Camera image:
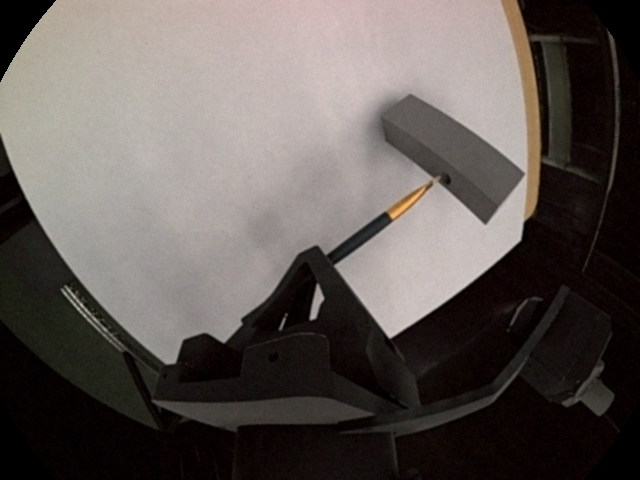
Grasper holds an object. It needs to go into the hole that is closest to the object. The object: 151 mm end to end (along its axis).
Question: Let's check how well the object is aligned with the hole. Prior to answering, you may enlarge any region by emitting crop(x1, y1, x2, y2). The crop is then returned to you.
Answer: crop(370, 120, 470, 220)
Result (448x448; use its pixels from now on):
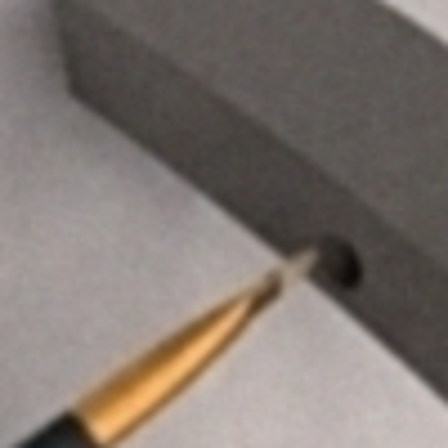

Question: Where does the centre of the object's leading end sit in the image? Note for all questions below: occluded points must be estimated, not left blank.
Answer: (316, 252)

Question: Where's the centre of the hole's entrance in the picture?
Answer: (339, 262)

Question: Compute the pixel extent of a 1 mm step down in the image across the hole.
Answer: 7.4

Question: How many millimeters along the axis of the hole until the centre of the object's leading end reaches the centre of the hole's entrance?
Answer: 1.7 mm

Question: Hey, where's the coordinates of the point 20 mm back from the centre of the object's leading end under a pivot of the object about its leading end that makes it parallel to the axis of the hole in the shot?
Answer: (219, 341)

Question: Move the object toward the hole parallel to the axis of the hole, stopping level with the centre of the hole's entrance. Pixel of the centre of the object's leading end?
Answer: (324, 245)

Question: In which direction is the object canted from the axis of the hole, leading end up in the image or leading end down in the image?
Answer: down
